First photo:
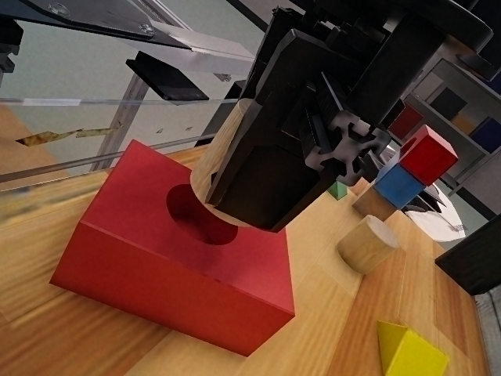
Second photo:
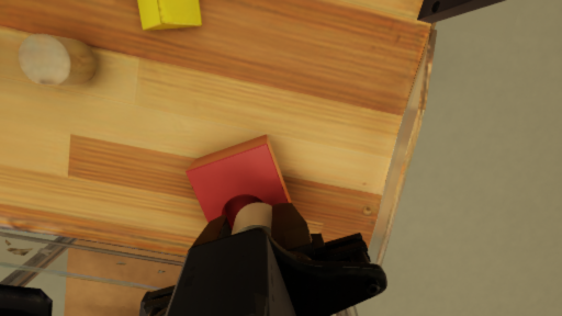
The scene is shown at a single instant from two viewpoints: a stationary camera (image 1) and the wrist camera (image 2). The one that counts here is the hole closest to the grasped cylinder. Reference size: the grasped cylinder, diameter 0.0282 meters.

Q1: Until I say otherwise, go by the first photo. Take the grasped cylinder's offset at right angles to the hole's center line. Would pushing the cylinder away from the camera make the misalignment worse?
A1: No

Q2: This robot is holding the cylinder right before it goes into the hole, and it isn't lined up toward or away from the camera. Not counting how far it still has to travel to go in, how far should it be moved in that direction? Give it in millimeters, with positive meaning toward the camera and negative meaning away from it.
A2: -9 mm
